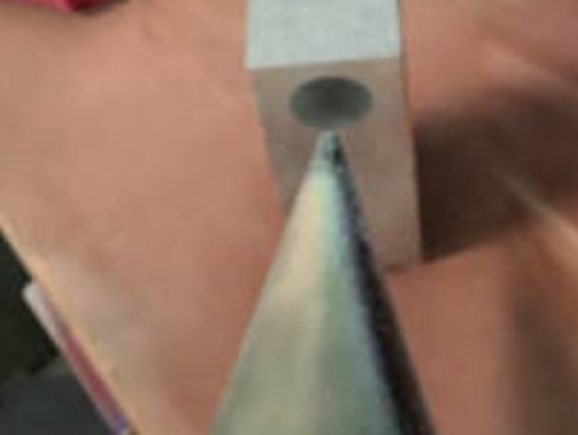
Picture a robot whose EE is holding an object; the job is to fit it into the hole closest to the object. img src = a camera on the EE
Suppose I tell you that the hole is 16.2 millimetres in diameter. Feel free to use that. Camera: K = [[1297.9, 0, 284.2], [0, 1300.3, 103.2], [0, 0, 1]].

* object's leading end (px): (329, 132)
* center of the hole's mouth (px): (331, 104)
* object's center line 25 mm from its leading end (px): (328, 223)
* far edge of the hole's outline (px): (331, 130)
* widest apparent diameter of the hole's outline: 84 px
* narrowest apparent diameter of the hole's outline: 53 px
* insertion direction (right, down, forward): [0.00, -0.78, 0.63]
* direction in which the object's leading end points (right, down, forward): [0.04, -0.63, 0.78]
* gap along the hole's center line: 3 mm
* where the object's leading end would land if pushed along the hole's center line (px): (329, 120)
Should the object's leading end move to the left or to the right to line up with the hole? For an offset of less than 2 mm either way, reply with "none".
none
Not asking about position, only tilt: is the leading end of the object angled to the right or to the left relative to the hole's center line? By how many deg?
right, 1°
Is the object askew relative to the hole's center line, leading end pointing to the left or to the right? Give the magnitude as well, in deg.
right, 1°
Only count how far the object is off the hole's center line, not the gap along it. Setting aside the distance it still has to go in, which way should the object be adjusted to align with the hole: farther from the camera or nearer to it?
Nearer
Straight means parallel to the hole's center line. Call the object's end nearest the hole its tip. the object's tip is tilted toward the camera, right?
no
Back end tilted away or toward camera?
toward
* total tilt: 13°
